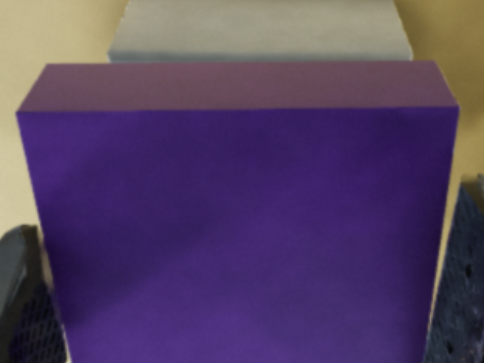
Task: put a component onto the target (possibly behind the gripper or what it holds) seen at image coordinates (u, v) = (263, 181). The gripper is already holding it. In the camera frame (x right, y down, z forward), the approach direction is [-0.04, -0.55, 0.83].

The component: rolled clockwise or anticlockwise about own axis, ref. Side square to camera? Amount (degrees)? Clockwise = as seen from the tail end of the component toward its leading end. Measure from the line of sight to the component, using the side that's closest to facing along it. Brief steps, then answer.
Across its leading end, its midline runs from (76, 221) to (417, 214)
Square to the camera, that would run from (74, 215) to (416, 220)
So it's rolled about 3° anticlockwise
Answer: 3° anticlockwise

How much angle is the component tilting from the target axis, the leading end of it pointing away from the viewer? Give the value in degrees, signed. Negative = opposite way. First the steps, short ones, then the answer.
If it were straight, the component would be seen about 39° from end-on
It's seen about 37° from end-on
Its tail end leans 39 - 37 = 2° toward the viewer, so its leading end points away from the viewer
Answer: 2

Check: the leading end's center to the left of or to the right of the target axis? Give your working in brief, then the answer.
Leading end at (249, 217), target at (263, 181)
Gap along the axis ≈ 12.9 mm
Pushed straight on, it lands at (251, 178)
Its miss has a component of 12.0 px to the left
Scale that way ≈ 4.79 px/mm
Offset = 12.0 / 4.79 = 2.5 mm
Answer: left

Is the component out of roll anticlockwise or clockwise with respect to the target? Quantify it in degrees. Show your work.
Across its leading end, its midline runs from (76, 221) to (417, 214)
Matched to the target, that would run from (75, 220) to (417, 215)
So it's rolled about 0°
Answer: 0°

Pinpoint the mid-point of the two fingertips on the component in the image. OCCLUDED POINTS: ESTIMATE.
(250, 224)

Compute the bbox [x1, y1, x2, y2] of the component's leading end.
[45, 59, 436, 345]

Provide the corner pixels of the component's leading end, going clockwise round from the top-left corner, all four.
(45, 62), (436, 59), (403, 335), (99, 345)

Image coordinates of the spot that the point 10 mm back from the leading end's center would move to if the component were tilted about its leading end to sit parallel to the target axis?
(247, 253)

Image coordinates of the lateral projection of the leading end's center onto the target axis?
(262, 221)

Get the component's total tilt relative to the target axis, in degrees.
3
